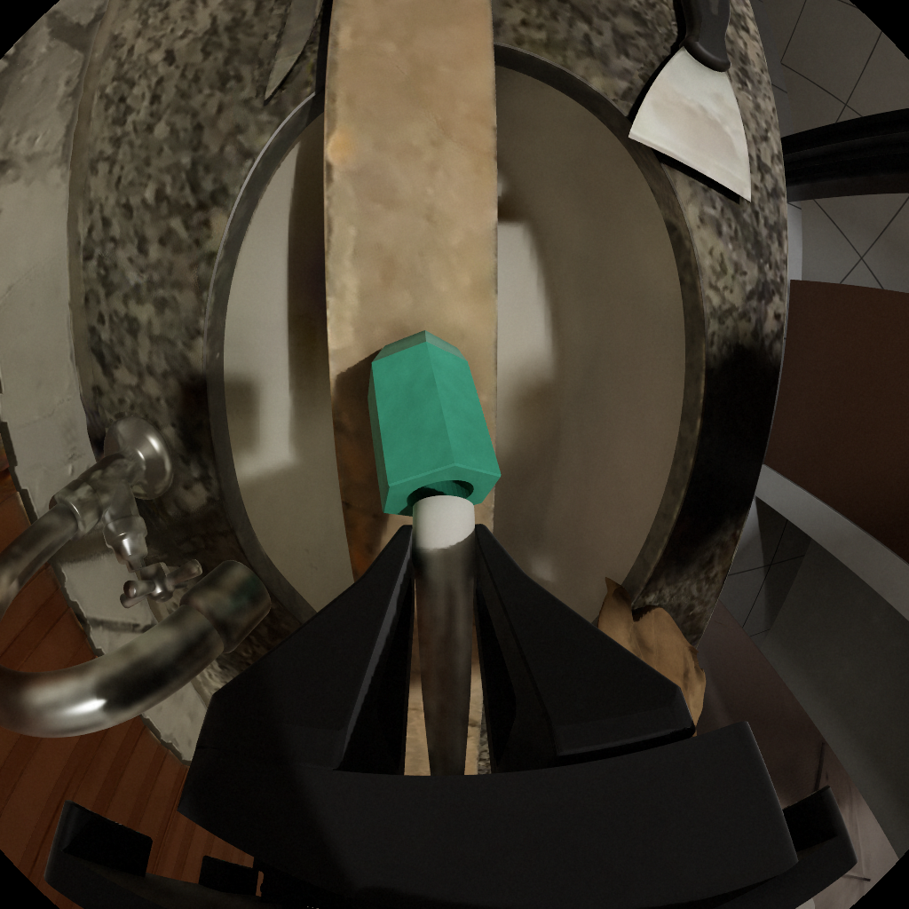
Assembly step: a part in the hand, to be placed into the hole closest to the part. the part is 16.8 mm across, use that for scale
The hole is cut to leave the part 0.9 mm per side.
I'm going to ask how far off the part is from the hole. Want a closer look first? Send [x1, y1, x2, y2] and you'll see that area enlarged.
[330, 460, 680, 810]
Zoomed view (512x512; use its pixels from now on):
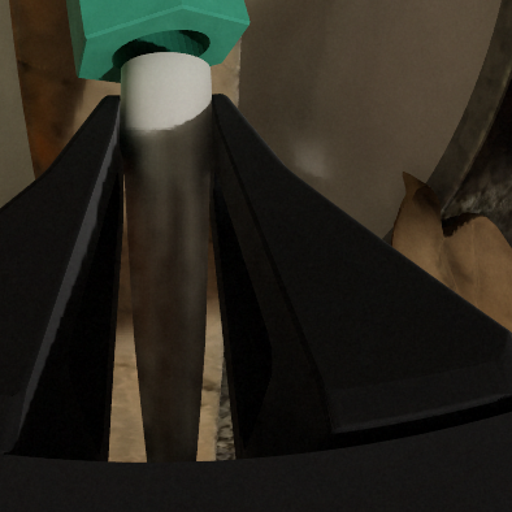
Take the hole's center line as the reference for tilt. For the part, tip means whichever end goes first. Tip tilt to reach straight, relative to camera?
4° toward the camera.
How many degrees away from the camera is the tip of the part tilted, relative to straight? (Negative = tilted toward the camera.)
4°
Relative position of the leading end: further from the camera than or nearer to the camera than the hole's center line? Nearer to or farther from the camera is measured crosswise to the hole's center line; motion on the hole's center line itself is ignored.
further
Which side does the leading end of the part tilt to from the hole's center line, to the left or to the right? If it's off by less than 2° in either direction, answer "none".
right
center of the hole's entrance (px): x=161, y=52
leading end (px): x=165, y=71
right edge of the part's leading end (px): x=210, y=69
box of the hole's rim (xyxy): [111, 29, 209, 72]
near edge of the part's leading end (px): x=162, y=52
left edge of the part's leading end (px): x=121, y=73
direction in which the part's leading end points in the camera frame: [-0.02, -0.85, 0.53]
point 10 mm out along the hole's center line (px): x=171, y=102
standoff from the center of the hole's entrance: 3 mm
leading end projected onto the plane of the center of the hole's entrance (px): x=162, y=56
